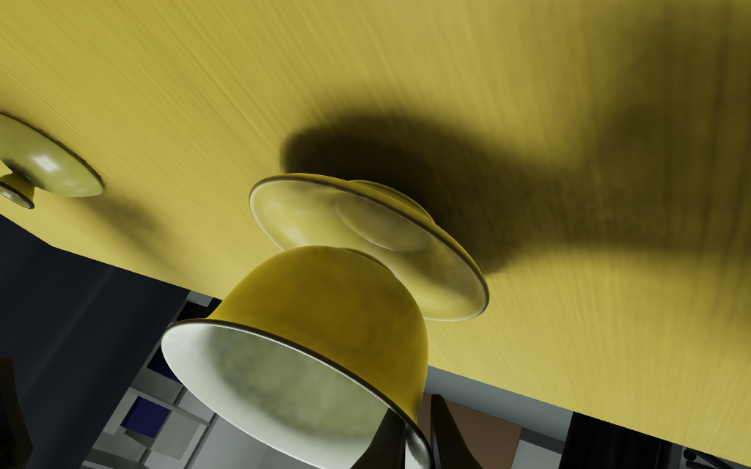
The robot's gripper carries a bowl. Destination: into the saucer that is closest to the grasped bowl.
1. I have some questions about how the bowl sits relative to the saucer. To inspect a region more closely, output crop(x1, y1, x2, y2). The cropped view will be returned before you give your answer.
crop(250, 89, 630, 469)
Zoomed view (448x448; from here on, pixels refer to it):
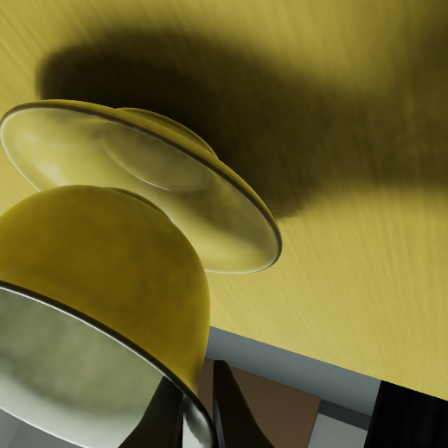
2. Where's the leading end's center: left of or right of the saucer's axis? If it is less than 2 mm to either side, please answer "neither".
neither
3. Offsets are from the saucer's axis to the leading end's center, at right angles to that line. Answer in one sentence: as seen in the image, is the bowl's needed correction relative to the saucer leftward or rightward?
Its needed correction is leftward.
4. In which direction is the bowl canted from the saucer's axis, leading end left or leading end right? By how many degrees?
0°
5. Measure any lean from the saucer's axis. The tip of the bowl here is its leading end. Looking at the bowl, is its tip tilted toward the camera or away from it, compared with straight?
away
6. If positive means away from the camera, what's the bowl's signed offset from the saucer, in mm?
+4.3 mm
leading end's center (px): (127, 222)
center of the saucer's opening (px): (133, 201)
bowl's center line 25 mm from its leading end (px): (96, 286)
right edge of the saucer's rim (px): (264, 265)
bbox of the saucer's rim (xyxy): [3, 110, 273, 271]
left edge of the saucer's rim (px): (3, 138)
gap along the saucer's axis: 0.56 cm
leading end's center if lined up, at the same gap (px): (126, 216)
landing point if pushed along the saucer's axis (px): (135, 207)
